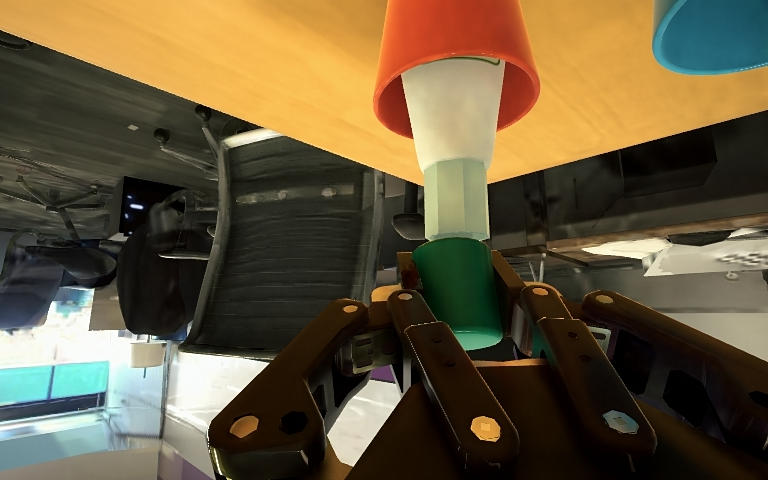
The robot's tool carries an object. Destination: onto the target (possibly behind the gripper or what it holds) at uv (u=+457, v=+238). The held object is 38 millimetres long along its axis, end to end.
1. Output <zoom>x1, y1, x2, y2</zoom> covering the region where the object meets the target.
<zoom>380, 180, 540, 340</zoom>
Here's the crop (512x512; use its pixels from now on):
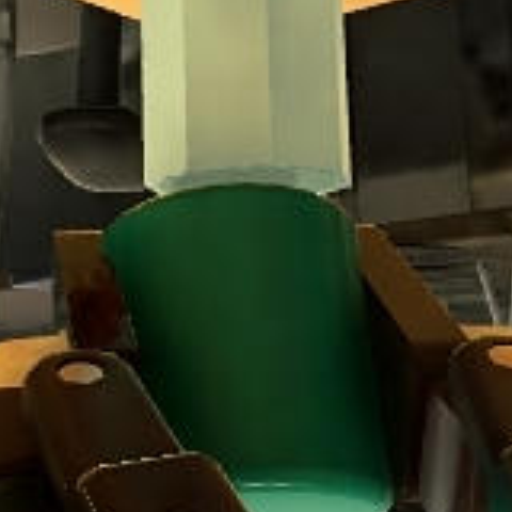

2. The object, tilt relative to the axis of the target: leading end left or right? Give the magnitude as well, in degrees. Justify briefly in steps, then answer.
Leading end at [223, 237]
30 mm back along its center line: [246, 454]
If it were straight, that would be at [231, 463]
The difference has a component of 15.3 px right
At about 7.97 px/mm, that's 15.3 / 7.97 = 1.9 mm
Its back end leans asin(1.9 / 30) = 4° that way, so its leading end points left
So: Left, 4°

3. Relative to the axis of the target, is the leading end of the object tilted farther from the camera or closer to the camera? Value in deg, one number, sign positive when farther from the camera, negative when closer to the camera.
17
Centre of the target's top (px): [247, 186]
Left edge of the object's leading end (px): [97, 247]
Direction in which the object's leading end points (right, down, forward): [-0.01, -0.88, 0.47]
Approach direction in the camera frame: [0.00, -0.98, 0.19]
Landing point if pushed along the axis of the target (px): [221, 178]
